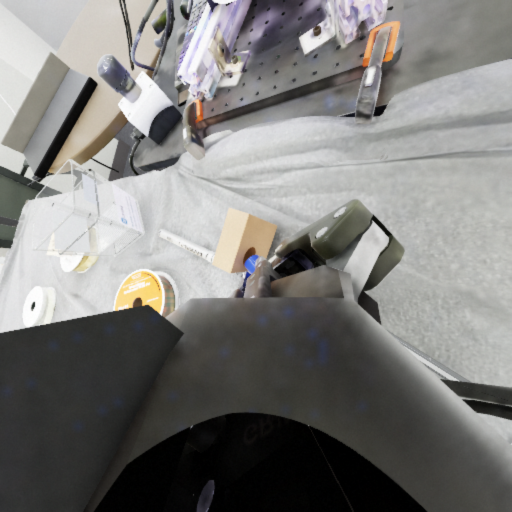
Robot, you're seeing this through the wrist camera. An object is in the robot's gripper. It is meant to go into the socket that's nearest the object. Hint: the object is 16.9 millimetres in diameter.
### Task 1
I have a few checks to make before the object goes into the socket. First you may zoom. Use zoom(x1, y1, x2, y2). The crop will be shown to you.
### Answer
zoom(200, 220, 300, 320)
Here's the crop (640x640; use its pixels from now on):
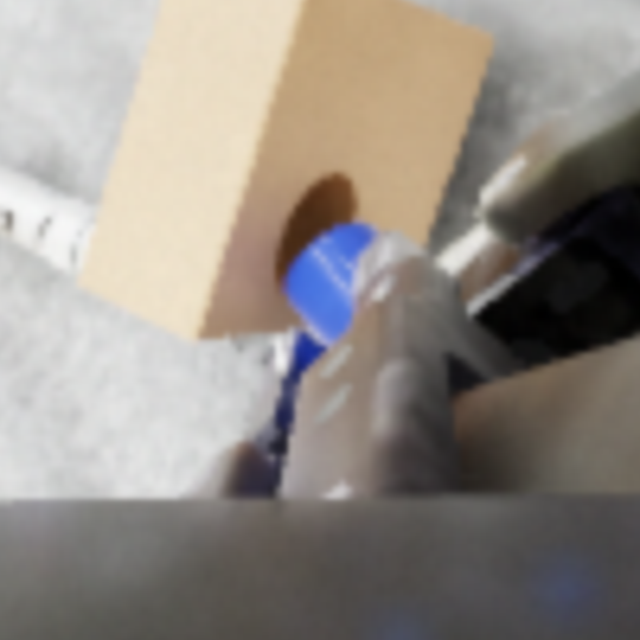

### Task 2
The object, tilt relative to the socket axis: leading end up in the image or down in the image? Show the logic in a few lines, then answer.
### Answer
Leading end at (331, 263)
10 mm back along its center line: (369, 310)
If it were straight, that would be at (387, 288)
The difference has a component of 27.1 px down in the image
At about 6.85 px/mm, that's 27.1 / 6.85 = 4.0 mm
Its back end leans asin(4.0 / 10) = 24° that way, so its leading end points up in the image
So: Up

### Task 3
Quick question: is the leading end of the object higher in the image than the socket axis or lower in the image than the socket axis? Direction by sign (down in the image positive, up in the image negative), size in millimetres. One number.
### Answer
2.7

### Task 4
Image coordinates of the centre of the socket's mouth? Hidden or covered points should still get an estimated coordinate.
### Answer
(317, 237)

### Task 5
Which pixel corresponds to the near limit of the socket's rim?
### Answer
(286, 223)

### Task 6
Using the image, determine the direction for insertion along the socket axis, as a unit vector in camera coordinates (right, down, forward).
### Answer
[-0.82, -0.35, 0.45]

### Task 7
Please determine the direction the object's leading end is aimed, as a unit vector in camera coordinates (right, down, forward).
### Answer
[-0.56, -0.66, 0.50]

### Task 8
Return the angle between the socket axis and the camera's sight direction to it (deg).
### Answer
62°

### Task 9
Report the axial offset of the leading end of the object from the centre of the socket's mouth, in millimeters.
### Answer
5.5 mm

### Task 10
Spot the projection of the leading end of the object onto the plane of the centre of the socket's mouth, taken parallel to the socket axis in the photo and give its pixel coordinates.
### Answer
(302, 250)

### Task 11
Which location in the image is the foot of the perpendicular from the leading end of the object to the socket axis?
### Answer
(346, 250)
